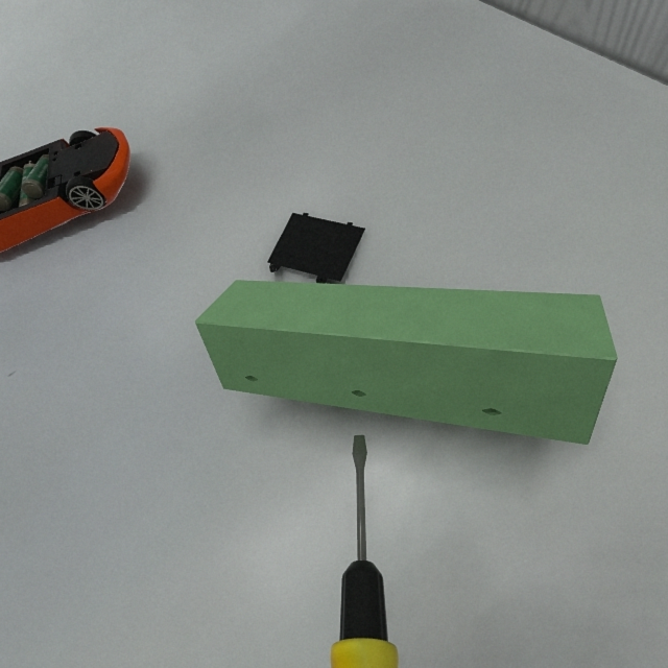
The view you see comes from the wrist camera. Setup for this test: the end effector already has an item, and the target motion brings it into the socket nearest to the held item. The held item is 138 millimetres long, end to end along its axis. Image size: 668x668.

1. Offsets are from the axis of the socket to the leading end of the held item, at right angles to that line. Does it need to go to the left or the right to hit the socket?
left

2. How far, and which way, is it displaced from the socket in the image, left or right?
6.0 mm right

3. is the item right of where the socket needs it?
yes

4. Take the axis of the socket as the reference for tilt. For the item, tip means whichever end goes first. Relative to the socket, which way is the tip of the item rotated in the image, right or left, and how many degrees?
Left, 17 degrees
